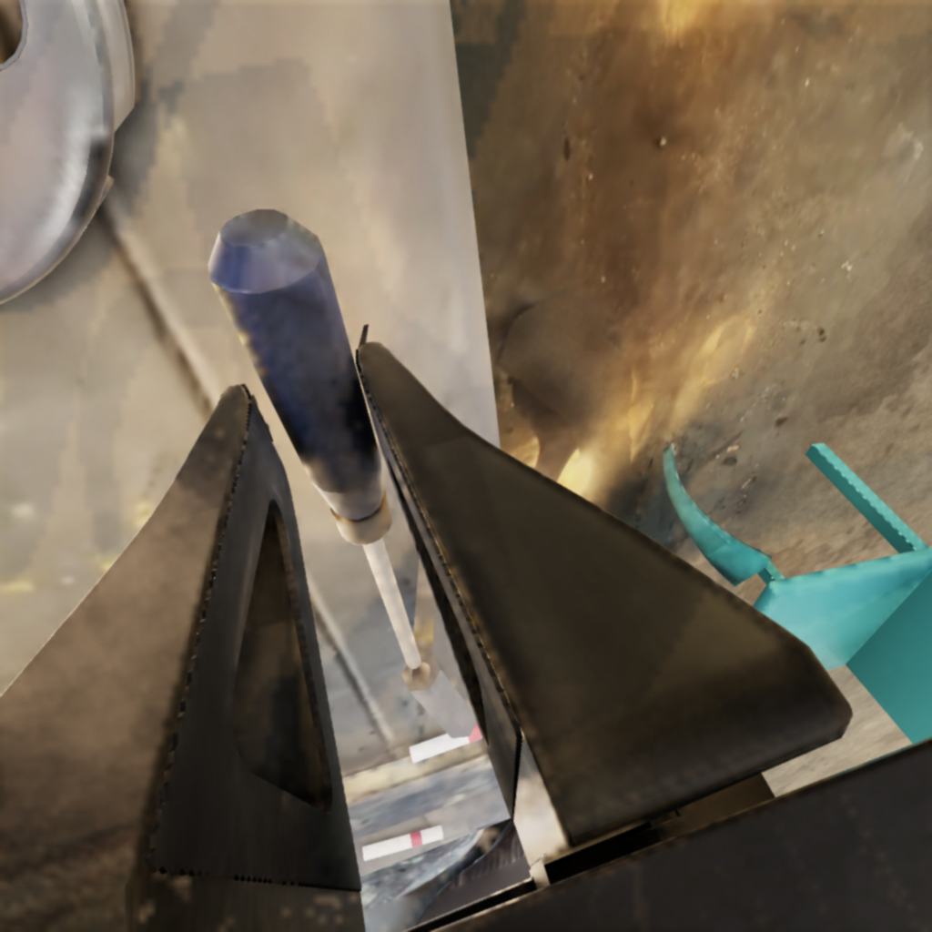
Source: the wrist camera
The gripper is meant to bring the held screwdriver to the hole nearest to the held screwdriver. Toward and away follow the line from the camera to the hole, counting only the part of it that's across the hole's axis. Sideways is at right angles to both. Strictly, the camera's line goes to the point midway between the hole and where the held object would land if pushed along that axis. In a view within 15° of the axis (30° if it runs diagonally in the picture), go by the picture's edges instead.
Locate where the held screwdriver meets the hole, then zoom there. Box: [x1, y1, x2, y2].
[330, 600, 450, 720]
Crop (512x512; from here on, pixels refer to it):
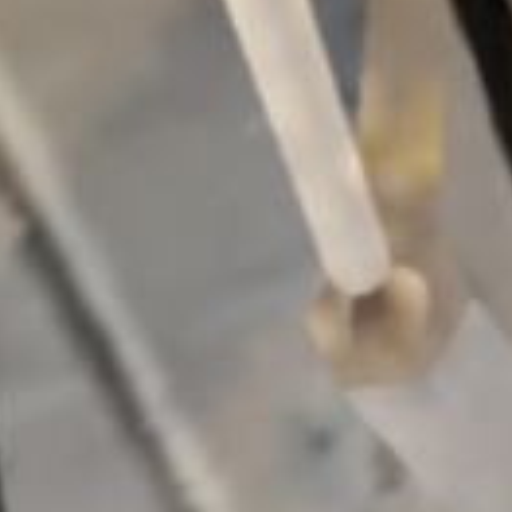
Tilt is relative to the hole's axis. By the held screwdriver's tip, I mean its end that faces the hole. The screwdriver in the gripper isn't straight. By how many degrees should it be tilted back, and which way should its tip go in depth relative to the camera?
12.1°, tip toward the camera
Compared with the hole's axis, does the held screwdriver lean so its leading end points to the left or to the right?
left
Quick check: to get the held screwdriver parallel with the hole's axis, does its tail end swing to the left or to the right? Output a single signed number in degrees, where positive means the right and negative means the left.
-6.9
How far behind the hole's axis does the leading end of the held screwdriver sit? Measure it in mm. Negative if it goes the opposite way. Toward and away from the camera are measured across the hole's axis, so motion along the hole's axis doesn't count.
-2.7
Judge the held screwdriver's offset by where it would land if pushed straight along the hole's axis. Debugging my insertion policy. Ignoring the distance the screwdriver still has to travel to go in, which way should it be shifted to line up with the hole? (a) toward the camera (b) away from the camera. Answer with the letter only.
b
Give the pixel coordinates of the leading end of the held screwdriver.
[359, 266]
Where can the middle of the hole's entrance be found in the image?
[389, 309]
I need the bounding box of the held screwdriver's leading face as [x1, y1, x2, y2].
[328, 235, 390, 297]
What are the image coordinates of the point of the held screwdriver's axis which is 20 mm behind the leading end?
[318, 155]
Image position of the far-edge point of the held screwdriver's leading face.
[341, 242]
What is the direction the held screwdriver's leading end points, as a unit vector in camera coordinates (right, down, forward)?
[0.06, 0.62, 0.78]
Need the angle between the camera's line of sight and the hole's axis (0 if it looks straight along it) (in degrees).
31.5°
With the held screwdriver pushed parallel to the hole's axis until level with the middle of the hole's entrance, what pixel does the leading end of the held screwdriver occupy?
[412, 330]
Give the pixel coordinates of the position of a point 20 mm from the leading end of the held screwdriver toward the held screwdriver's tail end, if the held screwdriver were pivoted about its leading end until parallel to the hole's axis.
[252, 135]
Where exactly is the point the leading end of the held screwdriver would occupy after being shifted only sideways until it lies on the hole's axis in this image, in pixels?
[335, 244]
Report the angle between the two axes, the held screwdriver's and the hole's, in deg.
13.9°
